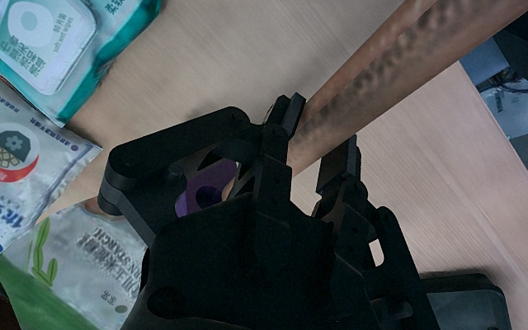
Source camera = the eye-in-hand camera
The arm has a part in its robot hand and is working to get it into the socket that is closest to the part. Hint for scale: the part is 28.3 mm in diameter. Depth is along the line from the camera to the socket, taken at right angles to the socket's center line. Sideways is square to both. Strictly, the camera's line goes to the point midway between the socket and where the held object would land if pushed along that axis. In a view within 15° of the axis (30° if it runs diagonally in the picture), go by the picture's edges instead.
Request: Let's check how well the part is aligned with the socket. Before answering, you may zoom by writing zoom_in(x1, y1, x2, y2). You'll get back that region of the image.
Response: zoom_in(190, 130, 310, 250)
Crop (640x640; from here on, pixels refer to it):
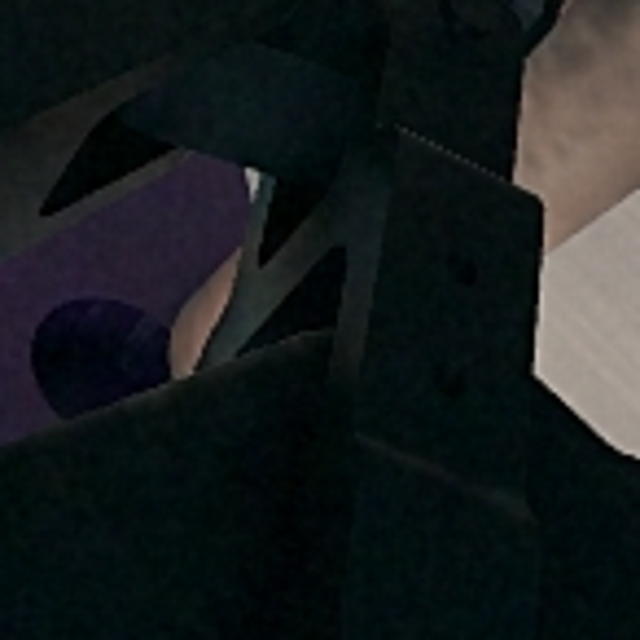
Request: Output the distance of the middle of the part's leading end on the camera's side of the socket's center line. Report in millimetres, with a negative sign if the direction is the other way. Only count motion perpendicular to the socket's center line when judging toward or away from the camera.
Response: -12.7
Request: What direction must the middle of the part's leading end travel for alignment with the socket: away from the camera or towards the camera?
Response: Towards
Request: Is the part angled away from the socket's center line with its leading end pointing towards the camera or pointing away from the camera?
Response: Away
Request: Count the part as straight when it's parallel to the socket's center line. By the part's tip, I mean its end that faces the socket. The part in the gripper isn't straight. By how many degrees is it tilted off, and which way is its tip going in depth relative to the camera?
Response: 19°, tip away from the camera
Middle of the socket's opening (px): (118, 373)
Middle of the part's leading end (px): (248, 362)
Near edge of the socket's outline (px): (70, 428)
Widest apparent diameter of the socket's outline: 186 px
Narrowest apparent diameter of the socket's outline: 138 px
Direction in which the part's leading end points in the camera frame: [-0.43, 0.39, 0.81]
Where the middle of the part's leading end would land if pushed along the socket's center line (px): (226, 388)
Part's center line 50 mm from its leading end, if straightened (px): (410, 173)
